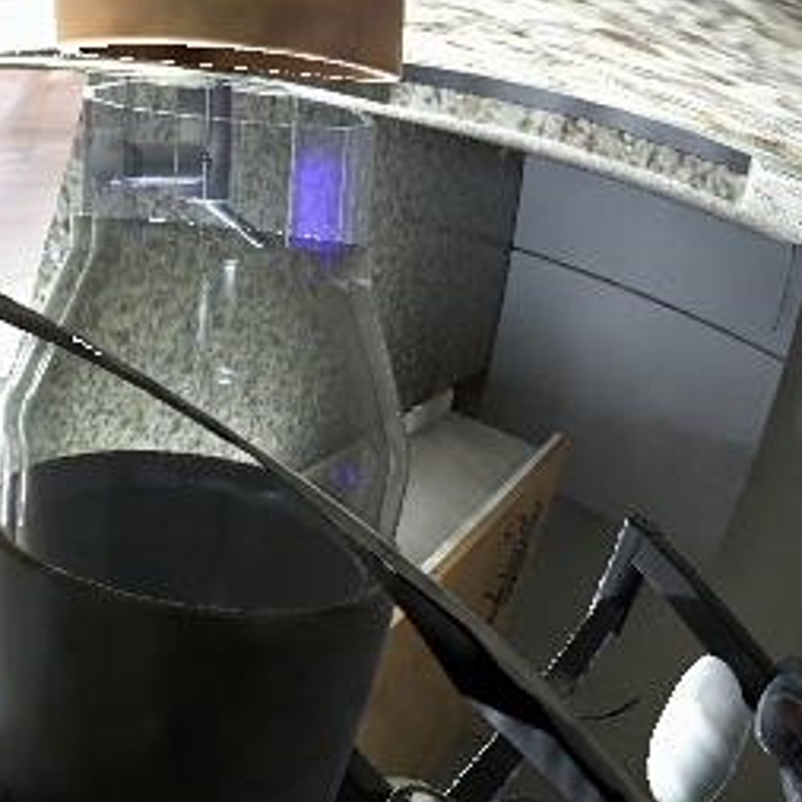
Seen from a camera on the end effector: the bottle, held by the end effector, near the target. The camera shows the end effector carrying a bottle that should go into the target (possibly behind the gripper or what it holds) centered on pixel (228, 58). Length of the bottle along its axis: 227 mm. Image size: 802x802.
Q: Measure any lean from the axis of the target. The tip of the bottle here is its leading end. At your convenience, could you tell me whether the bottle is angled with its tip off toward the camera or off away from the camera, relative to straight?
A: Away
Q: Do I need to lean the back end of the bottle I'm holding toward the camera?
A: No.
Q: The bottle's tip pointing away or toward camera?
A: away
